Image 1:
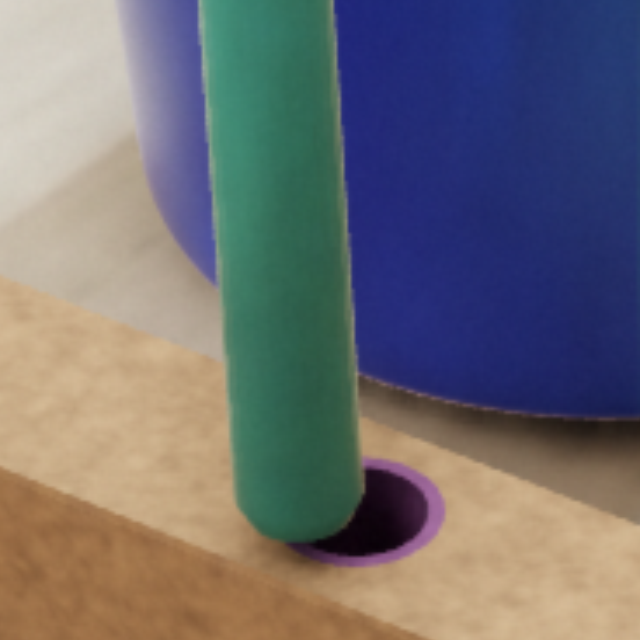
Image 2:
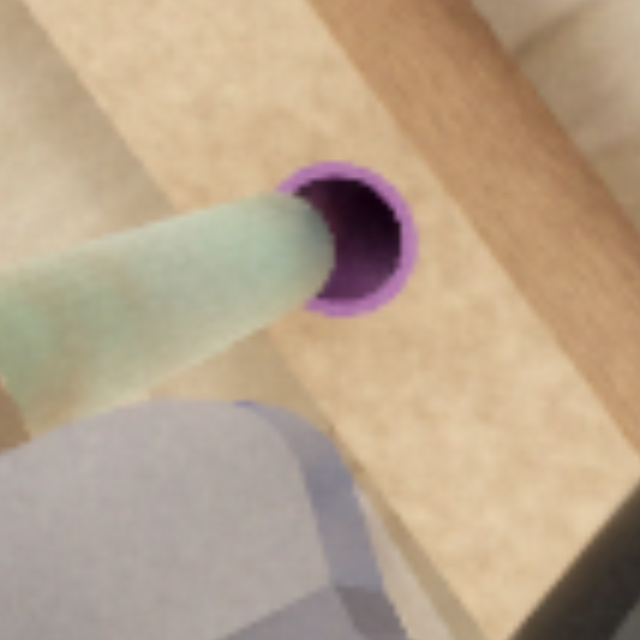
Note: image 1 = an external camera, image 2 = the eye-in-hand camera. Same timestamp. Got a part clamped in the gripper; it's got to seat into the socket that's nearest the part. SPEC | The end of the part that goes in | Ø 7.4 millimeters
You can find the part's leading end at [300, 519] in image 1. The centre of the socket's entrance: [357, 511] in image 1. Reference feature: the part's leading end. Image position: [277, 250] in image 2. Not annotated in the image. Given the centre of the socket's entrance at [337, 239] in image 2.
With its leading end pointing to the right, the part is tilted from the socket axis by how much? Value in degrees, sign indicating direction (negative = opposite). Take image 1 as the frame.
1.8

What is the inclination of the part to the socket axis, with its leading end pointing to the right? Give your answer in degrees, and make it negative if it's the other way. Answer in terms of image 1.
1.8

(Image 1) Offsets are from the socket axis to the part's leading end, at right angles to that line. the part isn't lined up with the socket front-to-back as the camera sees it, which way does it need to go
back, away from the camera

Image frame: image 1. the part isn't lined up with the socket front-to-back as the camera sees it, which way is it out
forward, toward the camera

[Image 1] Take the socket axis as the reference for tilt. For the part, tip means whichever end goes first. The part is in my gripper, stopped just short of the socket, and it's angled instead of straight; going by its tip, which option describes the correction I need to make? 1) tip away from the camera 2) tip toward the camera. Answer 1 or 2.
1

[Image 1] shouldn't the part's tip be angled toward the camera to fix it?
no
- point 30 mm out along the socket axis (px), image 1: [345, 82]
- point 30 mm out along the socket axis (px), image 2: [256, 375]
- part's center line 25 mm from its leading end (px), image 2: [221, 272]
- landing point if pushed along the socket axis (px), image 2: [280, 246]
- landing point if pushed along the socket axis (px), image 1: [301, 532]
